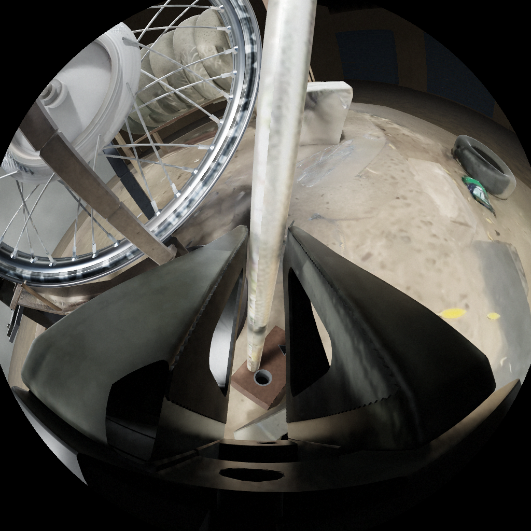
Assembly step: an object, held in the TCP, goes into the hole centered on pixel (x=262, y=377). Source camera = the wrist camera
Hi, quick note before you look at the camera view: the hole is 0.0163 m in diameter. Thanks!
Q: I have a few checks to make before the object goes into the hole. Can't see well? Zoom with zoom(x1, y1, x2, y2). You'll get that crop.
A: zoom(200, 320, 300, 420)
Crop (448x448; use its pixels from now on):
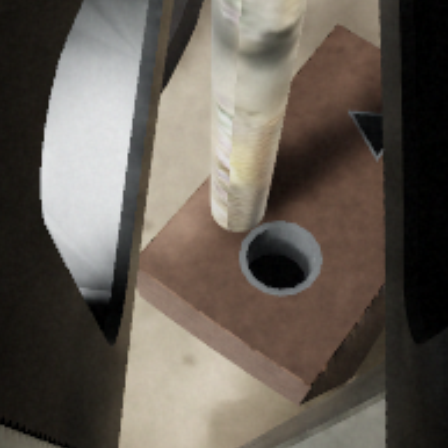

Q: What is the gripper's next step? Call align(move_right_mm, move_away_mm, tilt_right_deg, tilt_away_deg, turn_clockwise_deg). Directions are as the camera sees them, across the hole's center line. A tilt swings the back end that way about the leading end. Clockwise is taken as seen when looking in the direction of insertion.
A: align(12.2, -11.7, -1, 5, 0)

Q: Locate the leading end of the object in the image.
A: [238, 206]

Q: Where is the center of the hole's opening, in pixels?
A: [280, 257]

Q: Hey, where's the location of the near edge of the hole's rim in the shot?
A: [275, 289]

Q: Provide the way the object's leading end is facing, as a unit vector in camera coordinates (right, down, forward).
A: [-0.09, 0.71, 0.70]

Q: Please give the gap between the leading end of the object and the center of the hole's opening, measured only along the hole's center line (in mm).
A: 1 mm

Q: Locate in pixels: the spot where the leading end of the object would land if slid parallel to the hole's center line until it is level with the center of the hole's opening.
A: [237, 207]
